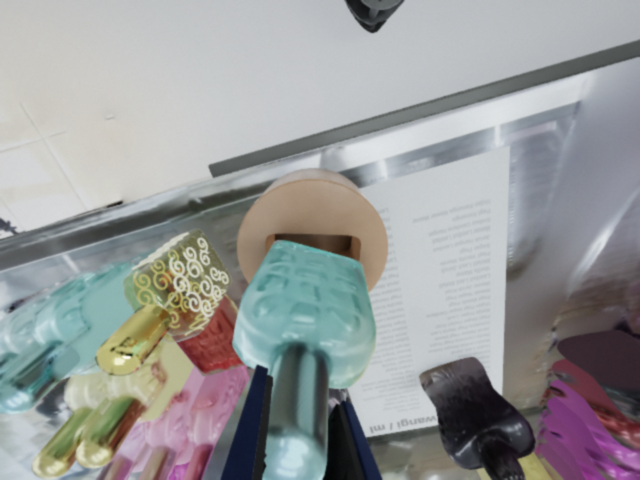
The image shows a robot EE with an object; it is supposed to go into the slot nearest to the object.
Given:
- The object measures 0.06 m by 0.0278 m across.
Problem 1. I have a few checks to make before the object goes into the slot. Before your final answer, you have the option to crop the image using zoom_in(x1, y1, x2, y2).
zoom_in(140, 150, 470, 480)
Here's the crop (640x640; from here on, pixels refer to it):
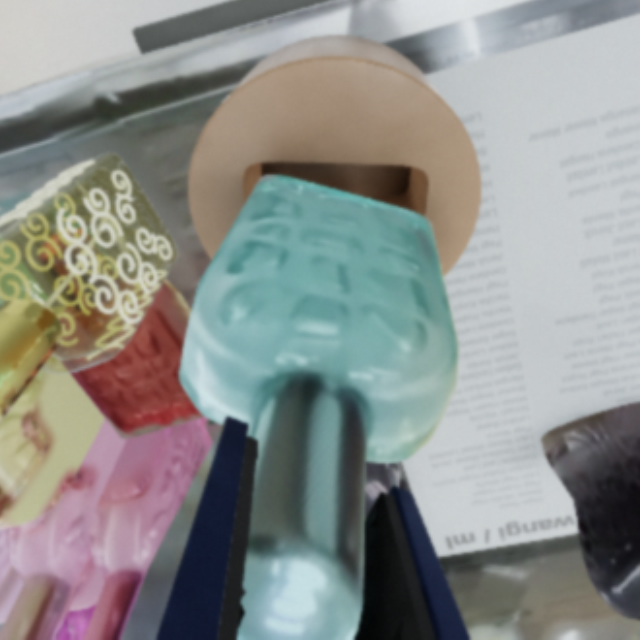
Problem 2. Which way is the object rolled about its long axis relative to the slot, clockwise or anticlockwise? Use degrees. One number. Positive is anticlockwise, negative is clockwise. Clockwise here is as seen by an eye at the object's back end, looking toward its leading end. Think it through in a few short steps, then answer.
Across its leading end, its midline runs from (253, 203) to (422, 249)
Matched to the slot, that would run from (252, 221) to (426, 232)
So it's rolled about 14° clockwise
Answer: -14
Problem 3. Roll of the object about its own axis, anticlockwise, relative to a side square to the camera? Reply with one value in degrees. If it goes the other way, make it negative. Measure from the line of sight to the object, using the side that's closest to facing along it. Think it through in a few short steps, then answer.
Across its leading end, its midline runs from (253, 203) to (422, 249)
Square to the camera, that would run from (252, 213) to (425, 239)
So it's rolled about 8° clockwise
Answer: -8
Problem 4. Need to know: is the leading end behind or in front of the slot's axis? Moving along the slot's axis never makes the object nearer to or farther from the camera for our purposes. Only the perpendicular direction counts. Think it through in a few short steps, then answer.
Leading end at (338, 226), slot at (335, 204)
Gap along the axis ≈ 5.6 mm
Pushed straight in, it lands at (339, 218)
Its miss has a component of 14.2 px away from the viewer
Scale that way ≈ 2.56 px/mm
Offset = 14.2 / 2.56 = 5.5 mm
Answer: behind
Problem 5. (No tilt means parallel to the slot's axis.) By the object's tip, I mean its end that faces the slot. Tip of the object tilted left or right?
Right
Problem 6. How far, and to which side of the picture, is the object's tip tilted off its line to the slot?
4° to the right
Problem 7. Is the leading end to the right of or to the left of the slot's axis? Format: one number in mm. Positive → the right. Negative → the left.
1.3
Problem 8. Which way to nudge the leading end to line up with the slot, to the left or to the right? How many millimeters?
1.3 mm left
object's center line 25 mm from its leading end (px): (332, 267)
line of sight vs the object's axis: 29°
